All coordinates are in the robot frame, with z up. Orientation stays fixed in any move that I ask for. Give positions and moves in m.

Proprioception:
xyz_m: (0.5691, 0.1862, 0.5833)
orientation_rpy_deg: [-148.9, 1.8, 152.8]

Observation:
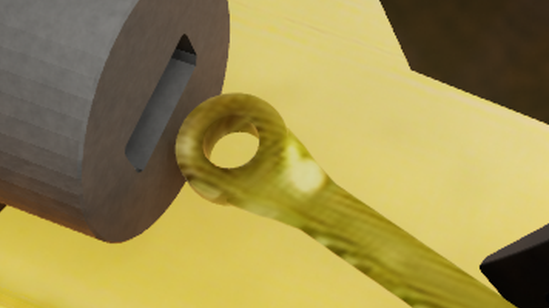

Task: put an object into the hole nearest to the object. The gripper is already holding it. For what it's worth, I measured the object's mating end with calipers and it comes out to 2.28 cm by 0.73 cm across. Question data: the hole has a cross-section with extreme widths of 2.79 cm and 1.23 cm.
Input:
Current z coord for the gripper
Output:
0.5833
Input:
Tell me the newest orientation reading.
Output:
[-148.9, 1.8, 152.8]
